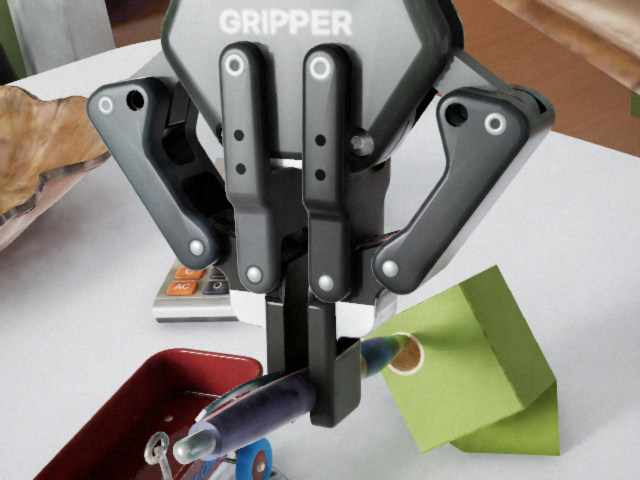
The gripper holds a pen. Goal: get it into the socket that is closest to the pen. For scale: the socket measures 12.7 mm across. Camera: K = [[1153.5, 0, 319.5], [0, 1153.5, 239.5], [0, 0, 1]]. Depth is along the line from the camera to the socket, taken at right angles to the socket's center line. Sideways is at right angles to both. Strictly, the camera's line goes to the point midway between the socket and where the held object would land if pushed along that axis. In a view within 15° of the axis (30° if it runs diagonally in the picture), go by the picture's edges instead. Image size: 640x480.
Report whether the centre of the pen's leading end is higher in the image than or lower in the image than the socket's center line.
Higher
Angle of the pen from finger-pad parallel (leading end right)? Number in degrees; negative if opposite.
0
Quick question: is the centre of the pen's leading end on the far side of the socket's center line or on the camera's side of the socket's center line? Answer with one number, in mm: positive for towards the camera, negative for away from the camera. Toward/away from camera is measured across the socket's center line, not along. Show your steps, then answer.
Leading end at (406, 338), socket at (403, 353)
Gap along the axis ≈ 2.1 mm
Pushed straight in, it lands at (408, 337)
Its miss has a component of 12.6 px towards the camera
Scale that way ≈ 2.62 px/mm
Offset = 12.6 / 2.62 = 4.8 mm
So: +4.8
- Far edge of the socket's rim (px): (389, 361)
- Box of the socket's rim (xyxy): [386, 335, 420, 371]
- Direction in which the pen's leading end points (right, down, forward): [0.44, -0.12, 0.89]
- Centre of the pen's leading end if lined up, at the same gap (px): (401, 355)
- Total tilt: 1 degree
